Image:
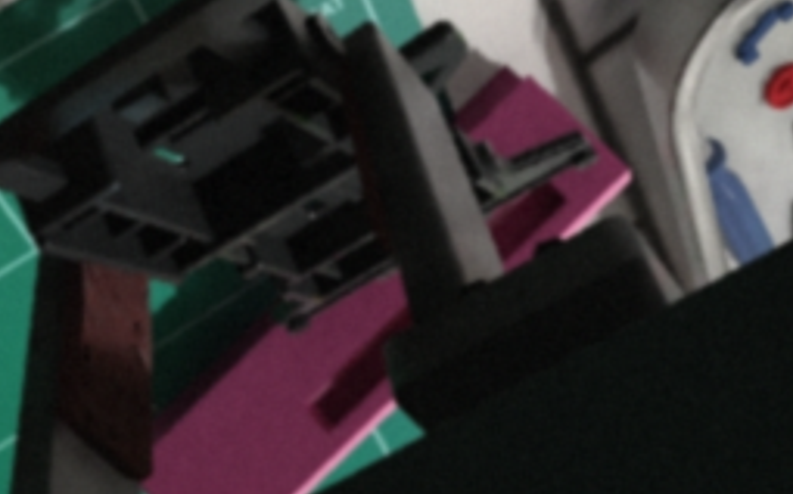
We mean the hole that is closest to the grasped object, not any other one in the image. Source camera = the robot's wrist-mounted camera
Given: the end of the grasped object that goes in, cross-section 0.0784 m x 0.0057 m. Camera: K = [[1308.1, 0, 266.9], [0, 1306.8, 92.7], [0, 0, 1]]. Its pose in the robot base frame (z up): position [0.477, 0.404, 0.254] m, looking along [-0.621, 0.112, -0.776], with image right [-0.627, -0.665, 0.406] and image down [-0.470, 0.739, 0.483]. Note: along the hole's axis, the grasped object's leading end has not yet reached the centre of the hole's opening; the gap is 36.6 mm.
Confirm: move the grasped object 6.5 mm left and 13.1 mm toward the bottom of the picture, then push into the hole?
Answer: No. Swing the grasped object's rear end 10 deg right and 5 deg toward the bottom of the picture, pivoting on its leading end. Roll it 15 deg counterclockwise, as seen from its rear end. Then make that move, and push it straight in.
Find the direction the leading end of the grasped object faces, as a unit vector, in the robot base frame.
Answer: [-0.93, 0.00, -0.38]
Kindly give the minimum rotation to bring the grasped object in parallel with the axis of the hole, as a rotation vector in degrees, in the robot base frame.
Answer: [1, -11, -3]
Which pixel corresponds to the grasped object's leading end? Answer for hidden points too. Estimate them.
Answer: (437, 239)
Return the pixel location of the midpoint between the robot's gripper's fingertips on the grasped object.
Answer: (235, 169)
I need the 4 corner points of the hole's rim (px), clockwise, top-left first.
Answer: (302, 405), (540, 172), (568, 200), (328, 434)
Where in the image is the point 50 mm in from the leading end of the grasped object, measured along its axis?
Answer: (351, 198)
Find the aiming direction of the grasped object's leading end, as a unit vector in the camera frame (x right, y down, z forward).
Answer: [0.43, 0.25, 0.87]
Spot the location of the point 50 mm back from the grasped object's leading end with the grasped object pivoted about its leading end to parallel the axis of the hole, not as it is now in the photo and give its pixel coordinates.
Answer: (396, 221)
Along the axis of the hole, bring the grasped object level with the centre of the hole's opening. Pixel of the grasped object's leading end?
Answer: (459, 249)
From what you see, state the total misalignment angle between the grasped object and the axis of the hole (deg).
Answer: 11 deg
